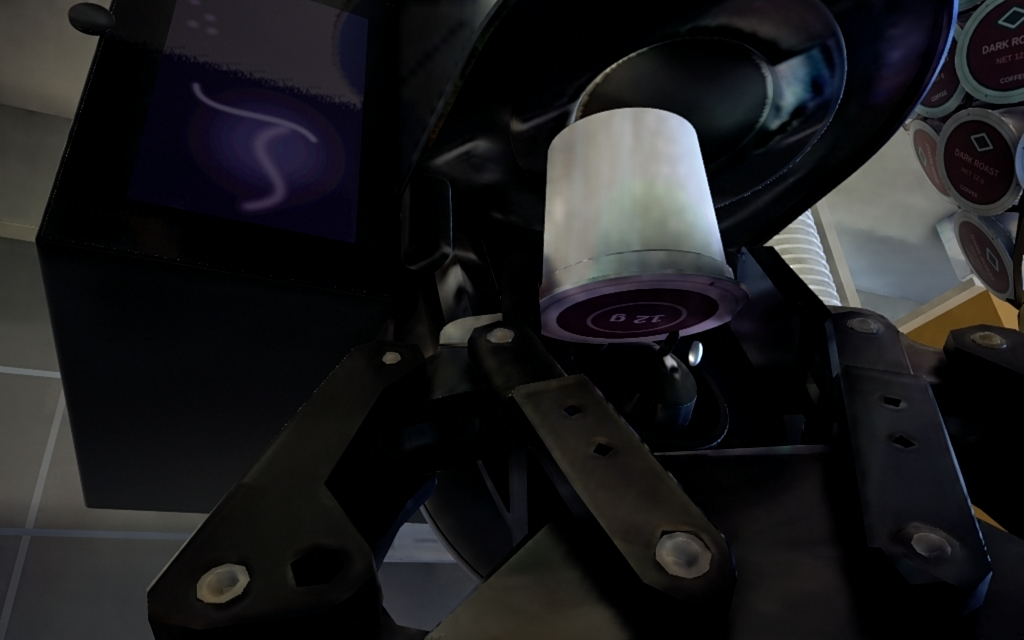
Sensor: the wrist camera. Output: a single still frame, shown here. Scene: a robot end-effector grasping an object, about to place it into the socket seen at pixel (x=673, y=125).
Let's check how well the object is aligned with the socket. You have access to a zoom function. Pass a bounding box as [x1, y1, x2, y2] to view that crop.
[270, 0, 870, 600]
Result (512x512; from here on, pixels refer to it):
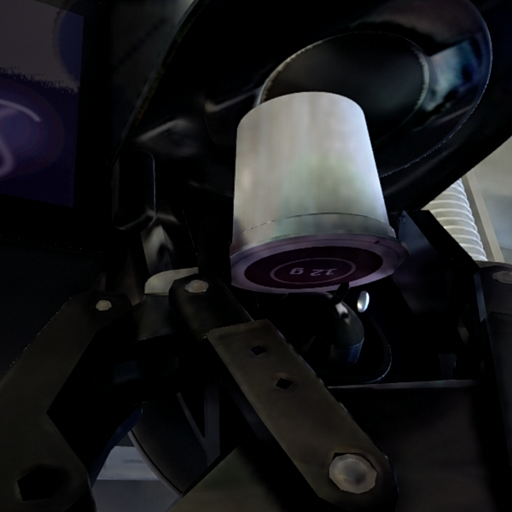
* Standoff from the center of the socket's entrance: 8.3 mm
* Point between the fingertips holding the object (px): [308, 243]
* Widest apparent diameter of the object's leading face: 128 px
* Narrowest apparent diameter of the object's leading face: 65 px
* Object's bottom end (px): [299, 126]
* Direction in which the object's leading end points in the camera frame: [-0.04, -0.95, 0.30]
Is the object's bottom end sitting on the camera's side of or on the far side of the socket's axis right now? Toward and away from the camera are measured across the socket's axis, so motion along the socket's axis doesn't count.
Camera's side
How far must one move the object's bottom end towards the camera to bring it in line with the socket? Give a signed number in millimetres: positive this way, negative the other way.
-6.0
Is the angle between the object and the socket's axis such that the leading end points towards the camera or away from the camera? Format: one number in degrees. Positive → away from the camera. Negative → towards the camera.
-11
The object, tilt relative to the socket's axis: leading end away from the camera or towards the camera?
Towards
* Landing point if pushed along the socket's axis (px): [295, 105]
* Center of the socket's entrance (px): [344, 107]
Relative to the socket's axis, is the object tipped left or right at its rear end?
Left
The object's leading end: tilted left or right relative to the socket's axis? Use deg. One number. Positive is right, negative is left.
5
